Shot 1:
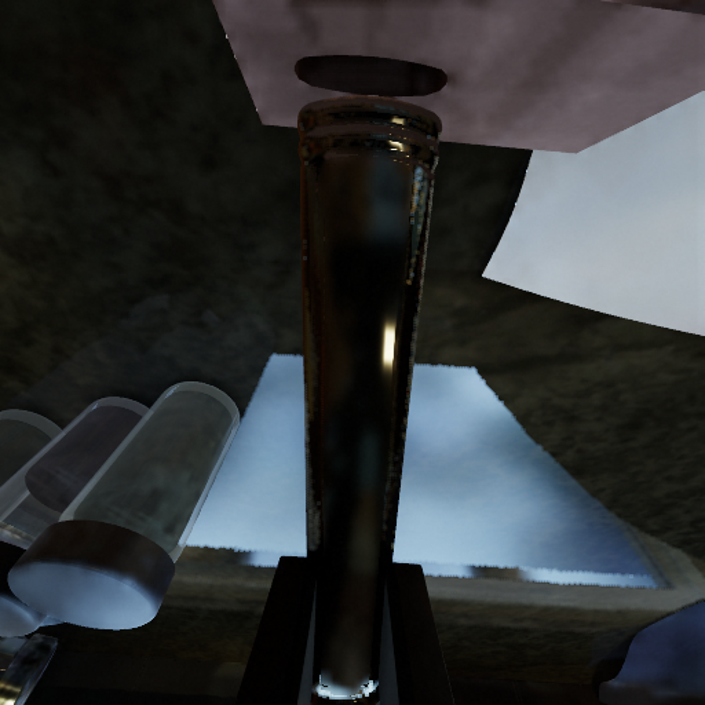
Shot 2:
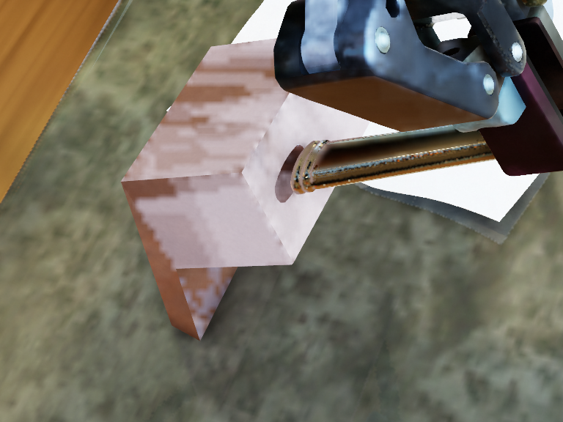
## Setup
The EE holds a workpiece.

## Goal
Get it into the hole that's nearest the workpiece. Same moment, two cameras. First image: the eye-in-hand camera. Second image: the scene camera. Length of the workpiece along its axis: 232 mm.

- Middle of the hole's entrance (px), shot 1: (371, 77)
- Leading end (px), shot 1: (370, 105)
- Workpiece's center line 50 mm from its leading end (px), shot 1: (356, 432)
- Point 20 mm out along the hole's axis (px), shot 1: (363, 219)
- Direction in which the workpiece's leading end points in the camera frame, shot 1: [0.04, -0.99, -0.14]
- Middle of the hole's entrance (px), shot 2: (290, 173)
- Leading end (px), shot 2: (300, 168)
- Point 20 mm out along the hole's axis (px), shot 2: (345, 169)
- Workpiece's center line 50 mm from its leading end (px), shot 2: (438, 147)
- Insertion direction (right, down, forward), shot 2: [-0.82, 0.05, 0.56]
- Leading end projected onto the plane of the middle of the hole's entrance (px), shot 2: (288, 169)
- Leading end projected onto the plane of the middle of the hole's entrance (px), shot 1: (372, 70)
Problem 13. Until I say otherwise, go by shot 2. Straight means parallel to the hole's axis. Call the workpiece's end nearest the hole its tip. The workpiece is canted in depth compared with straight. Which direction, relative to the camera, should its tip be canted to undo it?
Toward the camera
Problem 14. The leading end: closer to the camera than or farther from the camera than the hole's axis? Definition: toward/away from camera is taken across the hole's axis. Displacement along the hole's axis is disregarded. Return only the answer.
Closer
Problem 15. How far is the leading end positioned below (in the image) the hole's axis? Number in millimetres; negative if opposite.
-1
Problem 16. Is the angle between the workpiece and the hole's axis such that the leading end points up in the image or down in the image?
Down
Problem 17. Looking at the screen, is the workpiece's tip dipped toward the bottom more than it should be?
Yes
